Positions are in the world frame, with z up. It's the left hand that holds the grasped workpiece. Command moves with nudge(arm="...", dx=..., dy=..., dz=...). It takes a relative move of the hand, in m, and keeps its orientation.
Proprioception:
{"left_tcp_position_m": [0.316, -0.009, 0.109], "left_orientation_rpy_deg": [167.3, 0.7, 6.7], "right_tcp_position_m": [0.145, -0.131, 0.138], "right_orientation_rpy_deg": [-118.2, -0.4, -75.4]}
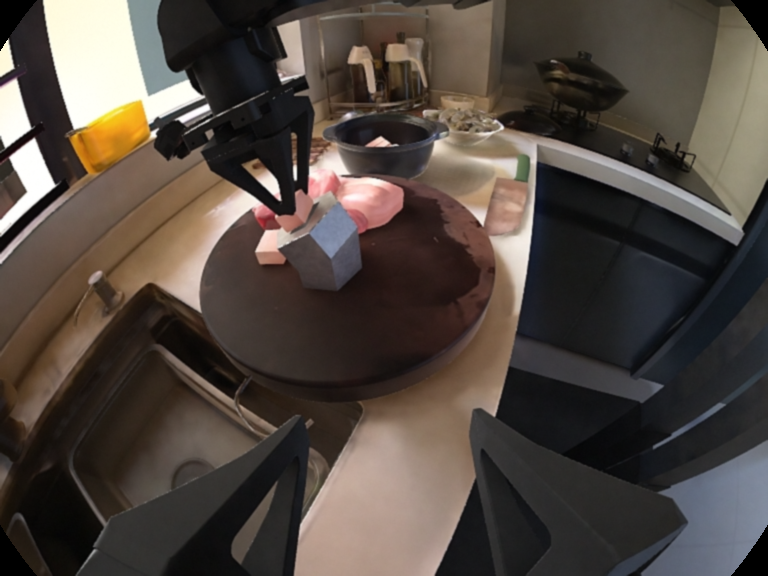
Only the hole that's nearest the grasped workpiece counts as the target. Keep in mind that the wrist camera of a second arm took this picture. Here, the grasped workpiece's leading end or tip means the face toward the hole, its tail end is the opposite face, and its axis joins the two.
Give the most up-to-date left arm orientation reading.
[167.3, 0.7, 6.7]
